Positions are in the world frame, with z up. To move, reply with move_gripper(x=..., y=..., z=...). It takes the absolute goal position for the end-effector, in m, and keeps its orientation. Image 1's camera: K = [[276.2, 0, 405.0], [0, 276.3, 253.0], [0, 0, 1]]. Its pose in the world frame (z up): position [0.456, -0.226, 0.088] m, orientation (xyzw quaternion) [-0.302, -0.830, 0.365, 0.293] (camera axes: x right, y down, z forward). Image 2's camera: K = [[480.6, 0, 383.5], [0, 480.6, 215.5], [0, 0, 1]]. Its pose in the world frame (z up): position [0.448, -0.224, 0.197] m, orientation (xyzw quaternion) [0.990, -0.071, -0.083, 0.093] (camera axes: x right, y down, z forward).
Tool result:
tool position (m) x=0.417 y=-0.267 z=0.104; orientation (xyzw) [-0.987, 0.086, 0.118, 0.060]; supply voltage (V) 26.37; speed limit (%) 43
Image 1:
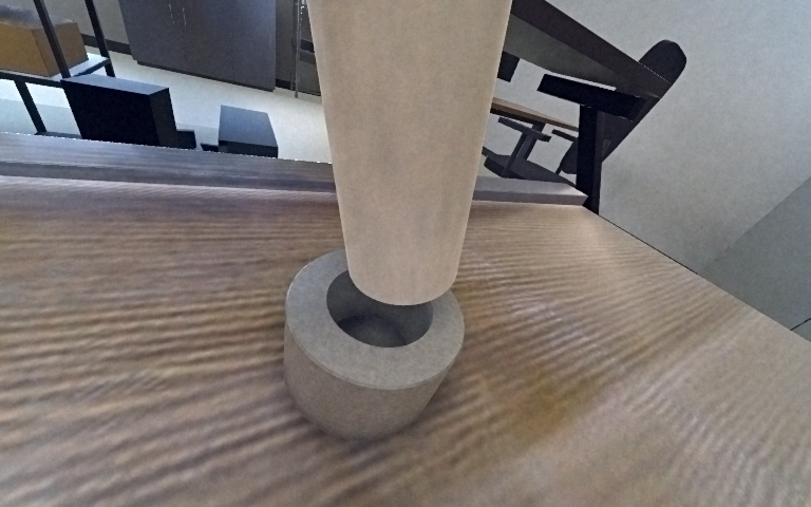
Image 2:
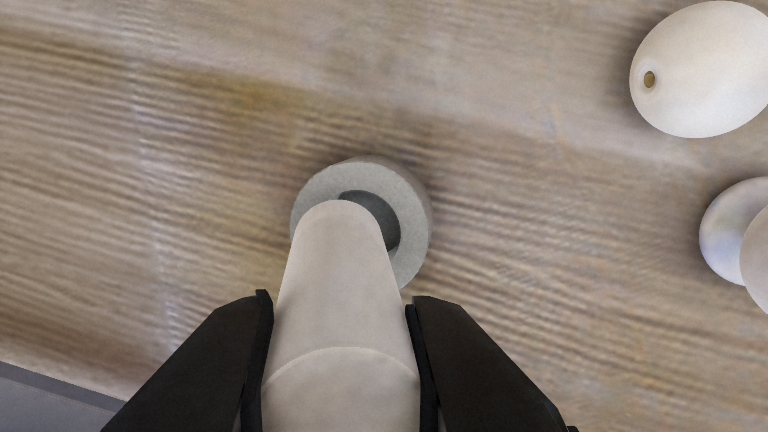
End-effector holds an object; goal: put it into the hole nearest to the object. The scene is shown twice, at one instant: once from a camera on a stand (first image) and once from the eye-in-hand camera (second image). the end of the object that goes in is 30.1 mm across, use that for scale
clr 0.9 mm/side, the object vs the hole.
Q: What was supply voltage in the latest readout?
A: 26.37 V
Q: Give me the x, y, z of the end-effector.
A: x=0.417 y=-0.267 z=0.104
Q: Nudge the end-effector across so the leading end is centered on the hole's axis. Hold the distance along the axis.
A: move_gripper(x=0.421, y=-0.267, z=0.104)
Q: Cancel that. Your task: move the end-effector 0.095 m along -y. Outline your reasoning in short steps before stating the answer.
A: Now at x=0.417 y=-0.267 z=0.104
Move by x=0.000 y=-0.095 z=0.000
x: 0.417 + 0.000 = 0.417
y: -0.267 - 0.095 = -0.362
z: 0.104 + 0.000 = 0.104
=> move_gripper(x=0.417, y=-0.362, z=0.104)
